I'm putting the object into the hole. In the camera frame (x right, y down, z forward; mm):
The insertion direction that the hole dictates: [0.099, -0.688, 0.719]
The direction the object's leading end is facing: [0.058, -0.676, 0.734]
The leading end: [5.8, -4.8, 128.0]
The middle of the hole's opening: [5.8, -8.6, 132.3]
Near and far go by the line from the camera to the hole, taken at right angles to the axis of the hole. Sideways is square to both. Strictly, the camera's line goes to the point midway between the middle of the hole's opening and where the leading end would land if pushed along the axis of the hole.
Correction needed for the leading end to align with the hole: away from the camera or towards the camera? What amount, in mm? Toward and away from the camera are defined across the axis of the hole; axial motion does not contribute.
away, 0.2 mm
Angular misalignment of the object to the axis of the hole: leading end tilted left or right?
left
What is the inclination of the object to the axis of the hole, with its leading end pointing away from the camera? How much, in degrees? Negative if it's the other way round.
1
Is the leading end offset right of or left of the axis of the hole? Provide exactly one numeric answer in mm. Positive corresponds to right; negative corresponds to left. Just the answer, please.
0.6
